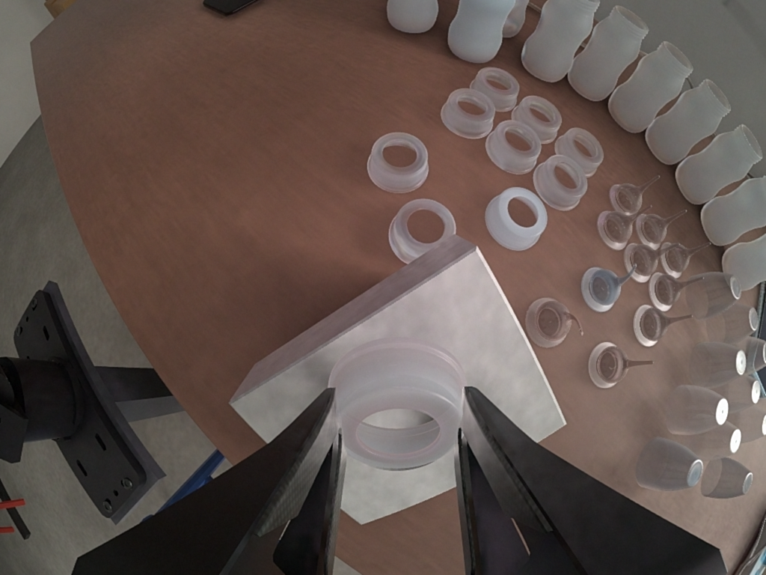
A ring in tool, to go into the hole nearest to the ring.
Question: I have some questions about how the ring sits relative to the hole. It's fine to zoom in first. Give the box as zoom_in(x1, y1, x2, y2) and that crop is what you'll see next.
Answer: zoom_in(180, 170, 570, 560)
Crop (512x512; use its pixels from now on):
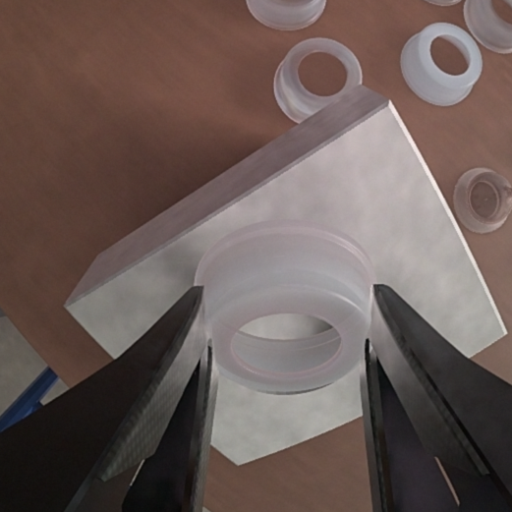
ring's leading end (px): (285, 289)
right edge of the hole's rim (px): (370, 330)
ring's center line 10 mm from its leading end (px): (286, 320)
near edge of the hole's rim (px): (282, 269)
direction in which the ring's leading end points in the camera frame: [0.01, -0.48, 0.88]
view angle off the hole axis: 39.6°
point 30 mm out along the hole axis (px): (294, 419)
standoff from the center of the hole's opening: 5.8 mm
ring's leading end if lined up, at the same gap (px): (289, 352)
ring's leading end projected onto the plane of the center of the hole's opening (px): (284, 277)
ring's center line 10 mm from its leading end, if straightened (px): (287, 313)
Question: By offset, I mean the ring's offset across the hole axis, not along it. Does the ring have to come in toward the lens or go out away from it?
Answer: out
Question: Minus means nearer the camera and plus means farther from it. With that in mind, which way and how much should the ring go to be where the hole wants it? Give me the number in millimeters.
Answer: +20.9 mm
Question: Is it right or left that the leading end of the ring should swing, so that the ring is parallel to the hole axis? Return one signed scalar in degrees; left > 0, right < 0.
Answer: 2.3
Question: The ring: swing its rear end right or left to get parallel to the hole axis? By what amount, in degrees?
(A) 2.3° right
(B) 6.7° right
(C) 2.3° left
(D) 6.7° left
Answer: A
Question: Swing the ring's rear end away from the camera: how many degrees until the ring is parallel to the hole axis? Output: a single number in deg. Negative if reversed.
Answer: -12.9
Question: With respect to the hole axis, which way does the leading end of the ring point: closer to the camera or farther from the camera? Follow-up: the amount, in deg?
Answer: 12.9° closer
